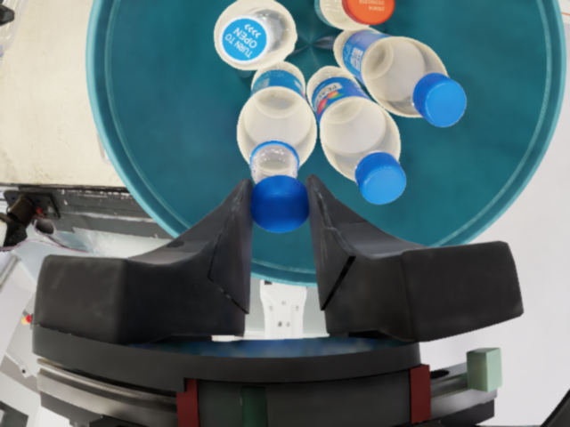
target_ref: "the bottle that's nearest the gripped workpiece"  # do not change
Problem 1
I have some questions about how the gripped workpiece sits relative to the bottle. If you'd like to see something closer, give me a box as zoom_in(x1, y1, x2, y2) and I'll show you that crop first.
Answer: zoom_in(220, 120, 340, 240)
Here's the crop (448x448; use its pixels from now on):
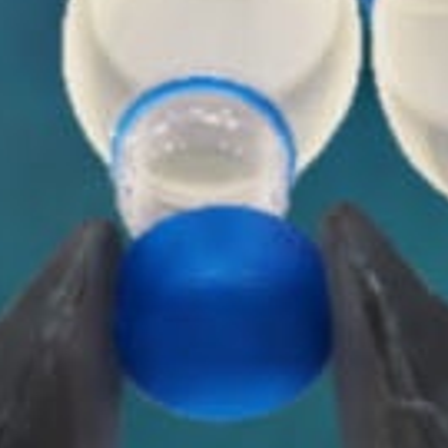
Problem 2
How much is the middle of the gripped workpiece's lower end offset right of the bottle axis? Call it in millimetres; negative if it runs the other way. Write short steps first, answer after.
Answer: Leading end at (222, 289), bottle at (201, 206)
Gap along the axis ≈ 18.0 mm
Pushed straight on, it lands at (223, 219)
Its miss has a component of 22.6 px right
Scale that way ≈ 6.42 px/mm
Offset = 22.6 / 6.42 = 3.5 mm
So: 3.5
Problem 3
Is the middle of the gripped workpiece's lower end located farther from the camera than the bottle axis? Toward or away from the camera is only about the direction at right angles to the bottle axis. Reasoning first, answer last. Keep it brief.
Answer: Leading end at (222, 289), bottle at (201, 206)
Gap along the axis ≈ 18.0 mm
Pushed straight on, it lands at (223, 219)
Its miss has a component of 12.7 px farther from the camera
Scale that way ≈ 5.35 px/mm
Offset = 12.7 / 5.35 = 2.4 mm
So: yes
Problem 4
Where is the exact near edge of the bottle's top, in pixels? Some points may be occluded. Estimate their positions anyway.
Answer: (202, 136)
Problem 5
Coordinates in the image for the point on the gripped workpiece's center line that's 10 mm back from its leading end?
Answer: (224, 338)
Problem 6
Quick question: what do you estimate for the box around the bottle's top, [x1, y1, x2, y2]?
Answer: [121, 136, 280, 270]
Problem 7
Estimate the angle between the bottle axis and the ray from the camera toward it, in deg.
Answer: 33°
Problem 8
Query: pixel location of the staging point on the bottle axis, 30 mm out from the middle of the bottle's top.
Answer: (195, 330)
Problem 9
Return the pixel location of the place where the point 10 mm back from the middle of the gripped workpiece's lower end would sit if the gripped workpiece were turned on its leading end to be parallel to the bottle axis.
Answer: (221, 334)
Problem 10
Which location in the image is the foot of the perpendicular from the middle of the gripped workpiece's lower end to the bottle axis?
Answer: (197, 275)
